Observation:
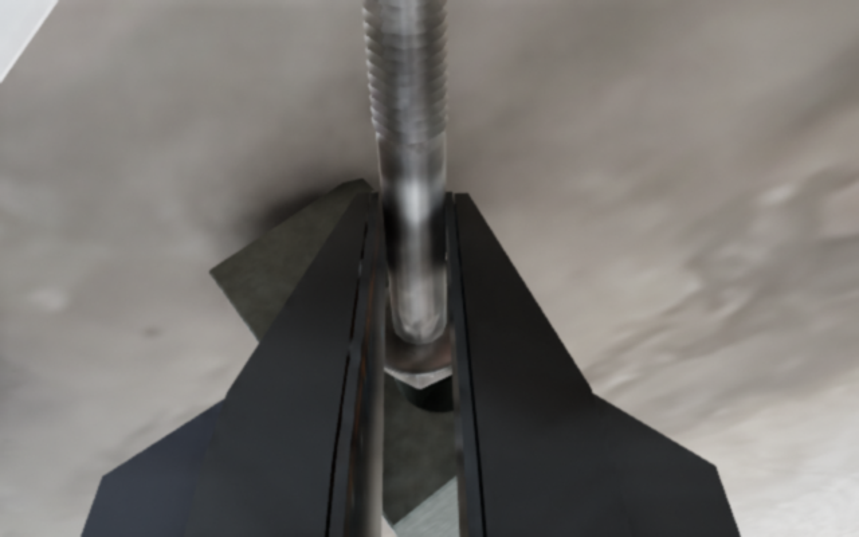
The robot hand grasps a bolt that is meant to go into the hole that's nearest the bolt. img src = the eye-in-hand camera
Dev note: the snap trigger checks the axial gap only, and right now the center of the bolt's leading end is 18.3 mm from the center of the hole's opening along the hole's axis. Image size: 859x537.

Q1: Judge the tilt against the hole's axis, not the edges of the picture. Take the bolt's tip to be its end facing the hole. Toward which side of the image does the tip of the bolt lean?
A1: Left
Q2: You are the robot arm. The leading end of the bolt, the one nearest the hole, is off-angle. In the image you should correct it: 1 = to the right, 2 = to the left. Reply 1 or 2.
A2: 1
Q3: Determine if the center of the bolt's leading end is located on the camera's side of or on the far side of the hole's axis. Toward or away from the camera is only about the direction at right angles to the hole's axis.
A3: Camera's side
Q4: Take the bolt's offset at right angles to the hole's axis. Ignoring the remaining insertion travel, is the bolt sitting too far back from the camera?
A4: No.
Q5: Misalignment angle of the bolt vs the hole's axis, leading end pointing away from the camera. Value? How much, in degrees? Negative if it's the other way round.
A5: -2.6
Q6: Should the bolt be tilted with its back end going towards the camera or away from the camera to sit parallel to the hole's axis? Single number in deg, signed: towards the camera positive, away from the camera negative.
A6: 2.6
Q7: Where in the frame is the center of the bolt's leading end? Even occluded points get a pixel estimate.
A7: (420, 354)
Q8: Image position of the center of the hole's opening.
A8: (444, 365)
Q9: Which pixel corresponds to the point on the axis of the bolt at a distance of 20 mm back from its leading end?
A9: (417, 219)
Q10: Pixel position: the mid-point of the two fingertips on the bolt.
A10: (414, 203)
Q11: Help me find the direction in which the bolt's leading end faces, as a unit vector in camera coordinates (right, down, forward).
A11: [0.01, 0.67, 0.75]
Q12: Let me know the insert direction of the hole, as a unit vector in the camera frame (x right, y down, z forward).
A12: [0.18, 0.58, 0.80]
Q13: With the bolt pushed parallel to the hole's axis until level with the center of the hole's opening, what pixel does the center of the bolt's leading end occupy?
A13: (448, 426)
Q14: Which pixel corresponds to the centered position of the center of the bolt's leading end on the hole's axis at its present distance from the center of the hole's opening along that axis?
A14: (418, 287)
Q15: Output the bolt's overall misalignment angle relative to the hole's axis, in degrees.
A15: 11.3
